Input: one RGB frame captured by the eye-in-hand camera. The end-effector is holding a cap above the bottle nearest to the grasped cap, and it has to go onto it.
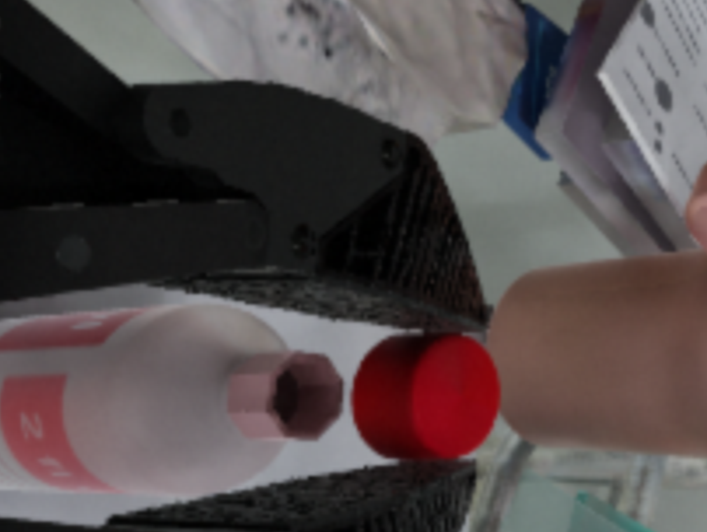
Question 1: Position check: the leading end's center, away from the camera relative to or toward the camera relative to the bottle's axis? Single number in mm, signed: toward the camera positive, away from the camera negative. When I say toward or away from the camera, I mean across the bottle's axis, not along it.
2

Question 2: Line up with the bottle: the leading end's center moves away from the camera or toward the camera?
Away
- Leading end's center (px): (398, 396)
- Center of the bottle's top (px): (307, 395)
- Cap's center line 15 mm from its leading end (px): (458, 395)
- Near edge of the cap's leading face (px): (346, 398)
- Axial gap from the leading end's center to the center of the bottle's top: 27 mm
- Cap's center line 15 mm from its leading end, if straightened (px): (458, 395)
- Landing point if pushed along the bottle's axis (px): (298, 399)
